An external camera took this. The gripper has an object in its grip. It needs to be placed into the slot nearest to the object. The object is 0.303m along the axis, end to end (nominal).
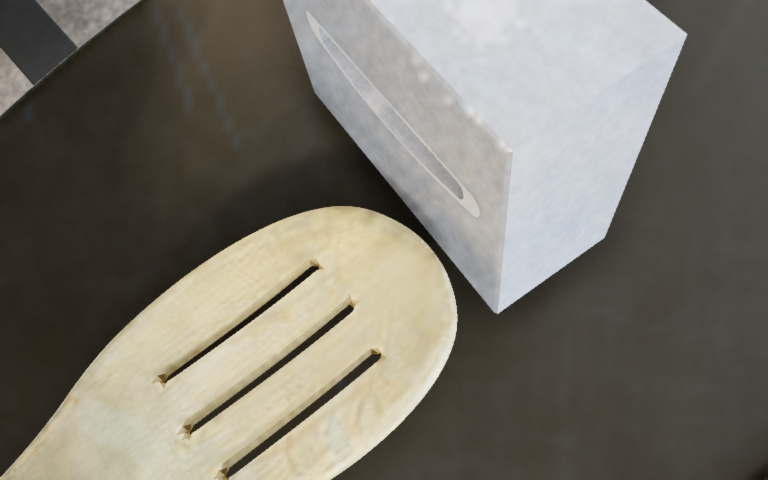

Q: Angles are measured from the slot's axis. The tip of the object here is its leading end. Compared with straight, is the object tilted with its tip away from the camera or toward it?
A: It's tilted with its tip away from the camera.
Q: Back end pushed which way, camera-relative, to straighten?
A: Away from the camera.
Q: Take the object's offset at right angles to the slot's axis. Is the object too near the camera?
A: No
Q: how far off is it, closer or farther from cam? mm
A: farther, 4.9 mm
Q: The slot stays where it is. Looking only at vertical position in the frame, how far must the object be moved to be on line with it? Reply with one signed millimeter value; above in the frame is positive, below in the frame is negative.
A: +31.2 mm
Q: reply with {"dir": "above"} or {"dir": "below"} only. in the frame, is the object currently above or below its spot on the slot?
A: {"dir": "below"}
